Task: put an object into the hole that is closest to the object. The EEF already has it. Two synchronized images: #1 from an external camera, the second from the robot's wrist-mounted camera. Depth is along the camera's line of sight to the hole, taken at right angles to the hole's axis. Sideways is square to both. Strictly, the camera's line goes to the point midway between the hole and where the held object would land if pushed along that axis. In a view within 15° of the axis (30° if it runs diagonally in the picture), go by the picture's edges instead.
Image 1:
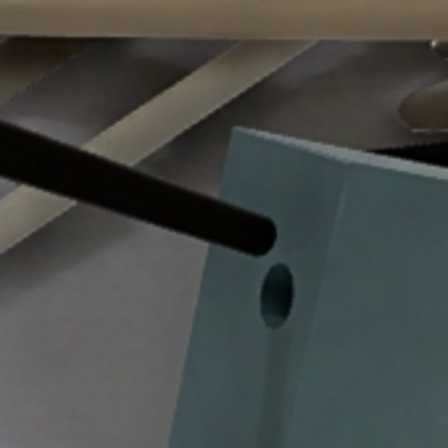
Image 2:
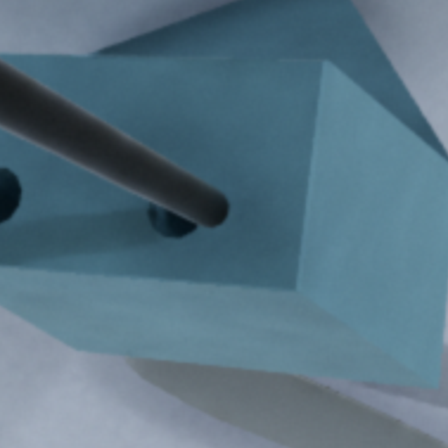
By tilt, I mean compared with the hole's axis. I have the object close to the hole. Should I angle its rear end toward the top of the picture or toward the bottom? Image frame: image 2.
Top
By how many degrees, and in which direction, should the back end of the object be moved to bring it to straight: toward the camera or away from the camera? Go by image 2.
11°, away from the camera
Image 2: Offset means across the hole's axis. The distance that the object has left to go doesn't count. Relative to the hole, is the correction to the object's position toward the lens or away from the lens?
Away from the lens
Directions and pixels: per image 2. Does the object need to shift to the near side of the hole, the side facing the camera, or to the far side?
far
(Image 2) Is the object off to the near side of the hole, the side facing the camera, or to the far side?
near
